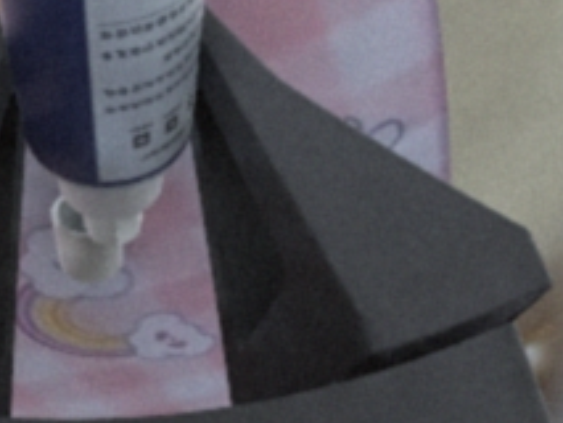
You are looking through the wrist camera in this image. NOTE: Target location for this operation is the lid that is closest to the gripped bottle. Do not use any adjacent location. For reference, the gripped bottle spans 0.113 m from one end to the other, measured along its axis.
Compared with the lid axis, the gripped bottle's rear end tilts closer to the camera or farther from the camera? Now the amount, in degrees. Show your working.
Leading end at (113, 222)
50 mm back along its center line: (106, 95)
If it were straight, that would be at (106, 55)
The difference has a component of 34.0 px closer to the camera
At about 2.83 px/mm, that's 34.0 / 2.83 = 12.0 mm
Its rear end leans asin(12.0 / 50) = 14° that way, so its leading end points farther from the camera
Answer: Closer, 14°
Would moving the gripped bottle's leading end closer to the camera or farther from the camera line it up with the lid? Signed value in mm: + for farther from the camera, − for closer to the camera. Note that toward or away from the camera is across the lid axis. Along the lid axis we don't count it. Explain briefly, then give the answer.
Leading end at (113, 222), lid at (87, 211)
Gap along the axis ≈ 4.7 mm
Pushed straight in, it lands at (113, 234)
Its miss has a component of 24.8 px closer to the camera
Scale that way ≈ 2.76 px/mm
Offset = 24.8 / 2.76 = 9.0 mm
Answer: 9.0
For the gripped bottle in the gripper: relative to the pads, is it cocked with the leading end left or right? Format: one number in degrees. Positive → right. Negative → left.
0
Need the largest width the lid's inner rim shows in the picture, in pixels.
61 px
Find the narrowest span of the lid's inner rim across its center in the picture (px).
41 px
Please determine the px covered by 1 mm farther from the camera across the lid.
2.7
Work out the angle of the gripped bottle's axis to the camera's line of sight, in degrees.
28°
